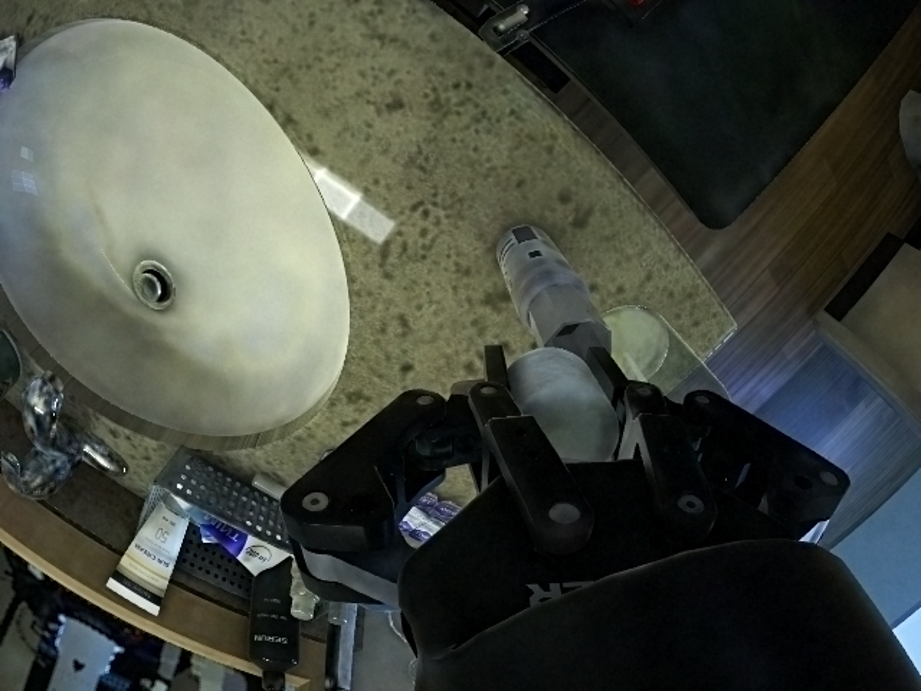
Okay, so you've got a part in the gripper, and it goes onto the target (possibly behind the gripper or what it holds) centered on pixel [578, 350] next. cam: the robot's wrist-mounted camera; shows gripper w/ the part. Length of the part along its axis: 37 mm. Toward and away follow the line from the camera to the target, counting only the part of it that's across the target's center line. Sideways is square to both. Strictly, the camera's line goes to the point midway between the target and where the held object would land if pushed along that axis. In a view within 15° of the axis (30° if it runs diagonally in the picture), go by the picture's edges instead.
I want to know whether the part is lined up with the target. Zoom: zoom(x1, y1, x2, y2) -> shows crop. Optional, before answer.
zoom(430, 310, 690, 570)
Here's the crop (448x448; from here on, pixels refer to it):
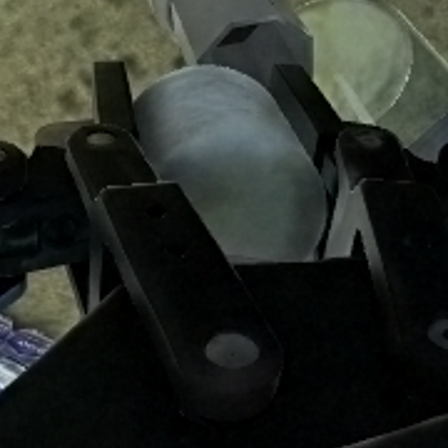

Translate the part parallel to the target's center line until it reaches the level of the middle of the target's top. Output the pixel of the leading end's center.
[187, 95]

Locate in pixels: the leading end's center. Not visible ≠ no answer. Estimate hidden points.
[201, 136]

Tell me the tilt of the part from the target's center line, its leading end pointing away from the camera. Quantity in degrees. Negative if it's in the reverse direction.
13

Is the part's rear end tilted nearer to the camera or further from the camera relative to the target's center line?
nearer

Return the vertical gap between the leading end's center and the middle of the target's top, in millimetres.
15.7

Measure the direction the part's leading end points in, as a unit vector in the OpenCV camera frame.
[0.03, -0.33, 0.94]

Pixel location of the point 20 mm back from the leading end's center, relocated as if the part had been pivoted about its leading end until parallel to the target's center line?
[223, 197]

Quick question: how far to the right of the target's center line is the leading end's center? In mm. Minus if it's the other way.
-17.4

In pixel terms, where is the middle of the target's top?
[256, 69]

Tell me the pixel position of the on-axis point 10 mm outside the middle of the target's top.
[269, 93]

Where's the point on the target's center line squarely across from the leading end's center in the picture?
[277, 108]

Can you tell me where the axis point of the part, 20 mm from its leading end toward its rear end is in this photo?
[217, 180]
